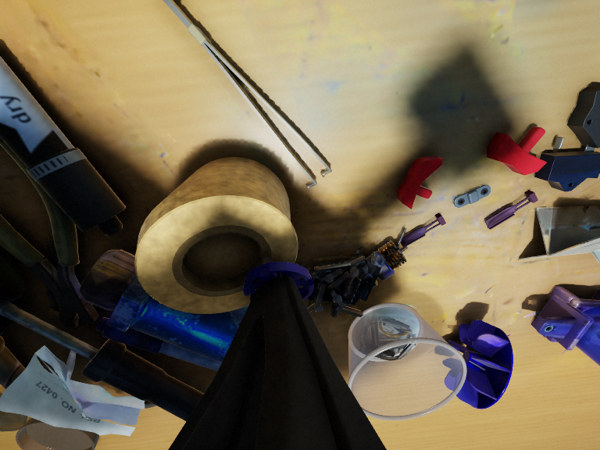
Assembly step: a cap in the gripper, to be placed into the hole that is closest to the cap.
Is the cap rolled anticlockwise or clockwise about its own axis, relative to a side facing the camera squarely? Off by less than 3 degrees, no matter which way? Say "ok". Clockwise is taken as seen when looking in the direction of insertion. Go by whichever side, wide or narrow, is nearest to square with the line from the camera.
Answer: anticlockwise

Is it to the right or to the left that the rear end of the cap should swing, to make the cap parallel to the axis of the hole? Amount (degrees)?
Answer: 15 degrees right

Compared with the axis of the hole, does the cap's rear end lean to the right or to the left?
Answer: left

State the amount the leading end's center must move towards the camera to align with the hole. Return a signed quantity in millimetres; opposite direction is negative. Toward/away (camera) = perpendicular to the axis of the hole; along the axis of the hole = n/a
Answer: +11.3

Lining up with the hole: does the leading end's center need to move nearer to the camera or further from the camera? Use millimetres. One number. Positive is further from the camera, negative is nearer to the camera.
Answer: -11.3

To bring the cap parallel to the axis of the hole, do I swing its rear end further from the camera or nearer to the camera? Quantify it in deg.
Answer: 7 degrees nearer

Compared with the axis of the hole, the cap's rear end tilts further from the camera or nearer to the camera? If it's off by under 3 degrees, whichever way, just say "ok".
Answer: further
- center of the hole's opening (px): (224, 264)
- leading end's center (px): (278, 271)
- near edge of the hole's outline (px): (213, 234)
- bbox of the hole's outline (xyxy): [181, 232, 263, 291]
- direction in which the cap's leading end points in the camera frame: [-0.07, -0.72, 0.69]
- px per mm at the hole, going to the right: 2.8
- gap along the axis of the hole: 1.6 mm
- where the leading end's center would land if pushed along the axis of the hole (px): (277, 268)
